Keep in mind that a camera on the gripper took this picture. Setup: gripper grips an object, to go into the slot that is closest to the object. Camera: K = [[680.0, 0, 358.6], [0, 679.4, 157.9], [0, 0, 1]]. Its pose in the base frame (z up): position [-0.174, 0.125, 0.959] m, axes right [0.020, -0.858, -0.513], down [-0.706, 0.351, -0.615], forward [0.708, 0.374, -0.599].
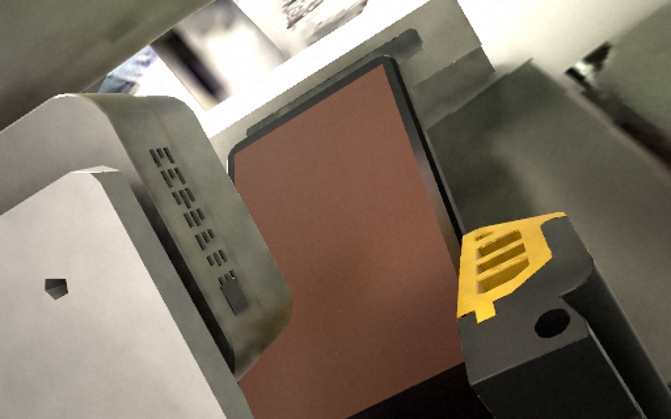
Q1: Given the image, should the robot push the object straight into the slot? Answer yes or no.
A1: No. Swing the object's rear end 6 degrees to the left and 11 degrees toward the viewer, pivoting on its leading end. Move the object 9.1 mm to the right and 6.6 mm toward the viewer. Then push it straight in.

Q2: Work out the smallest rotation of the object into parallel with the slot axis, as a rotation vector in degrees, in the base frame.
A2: [-3, 12, 1]

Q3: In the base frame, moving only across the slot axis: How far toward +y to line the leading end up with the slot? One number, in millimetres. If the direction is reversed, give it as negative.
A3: -11.0

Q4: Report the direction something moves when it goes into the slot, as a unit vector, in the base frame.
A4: [0.95, 0.21, -0.21]

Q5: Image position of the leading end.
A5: [310, 106]

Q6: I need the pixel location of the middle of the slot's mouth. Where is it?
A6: [332, 90]

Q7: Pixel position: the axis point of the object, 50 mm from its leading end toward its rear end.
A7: [324, 186]

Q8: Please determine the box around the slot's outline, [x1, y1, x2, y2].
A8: [243, 25, 427, 150]

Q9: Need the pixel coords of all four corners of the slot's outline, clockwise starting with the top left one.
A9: [243, 131], [413, 25], [427, 47], [258, 150]

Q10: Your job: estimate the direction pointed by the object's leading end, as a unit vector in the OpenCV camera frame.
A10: [-0.16, -0.62, 0.77]

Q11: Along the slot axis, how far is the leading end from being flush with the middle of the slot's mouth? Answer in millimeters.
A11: 1.5 mm

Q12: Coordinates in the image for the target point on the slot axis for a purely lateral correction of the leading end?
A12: [333, 91]

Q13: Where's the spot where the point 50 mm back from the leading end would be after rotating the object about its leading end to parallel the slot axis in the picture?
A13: [308, 165]

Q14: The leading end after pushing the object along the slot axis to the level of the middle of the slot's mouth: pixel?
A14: [310, 105]
